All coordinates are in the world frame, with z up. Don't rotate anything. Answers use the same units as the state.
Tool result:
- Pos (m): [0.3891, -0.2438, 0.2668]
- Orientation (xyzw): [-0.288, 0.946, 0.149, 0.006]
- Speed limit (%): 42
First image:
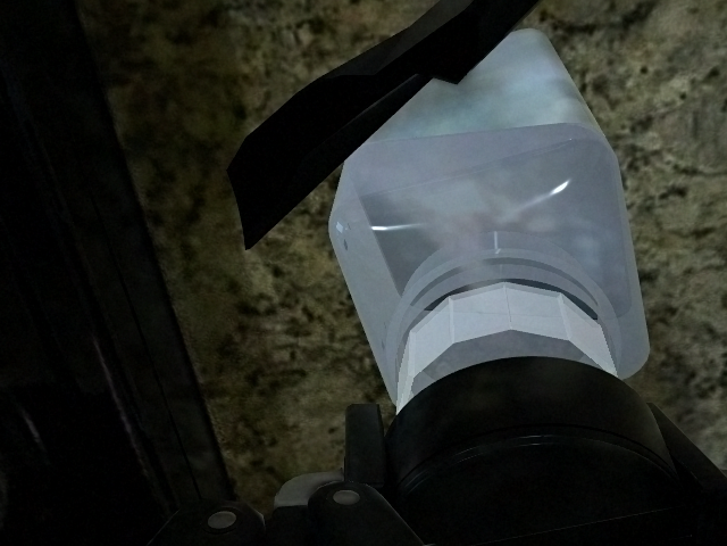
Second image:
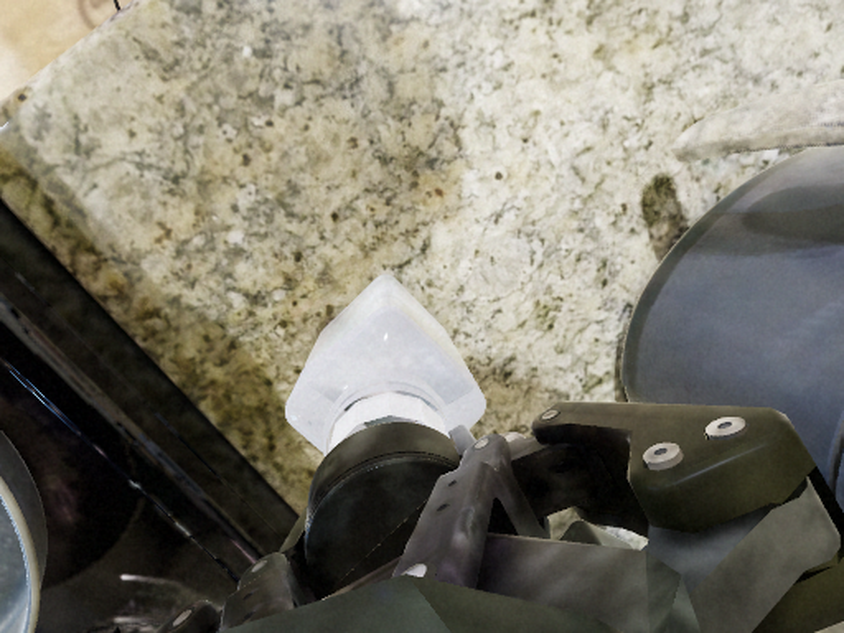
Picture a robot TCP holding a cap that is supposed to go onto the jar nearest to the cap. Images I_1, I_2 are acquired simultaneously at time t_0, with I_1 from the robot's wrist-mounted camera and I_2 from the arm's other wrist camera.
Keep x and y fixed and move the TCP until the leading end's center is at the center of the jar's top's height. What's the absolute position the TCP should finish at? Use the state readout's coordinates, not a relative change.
[0.3891, -0.2438, 0.2545]

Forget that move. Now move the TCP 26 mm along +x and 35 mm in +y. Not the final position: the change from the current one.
[0.0260, 0.0350, 0.0000]
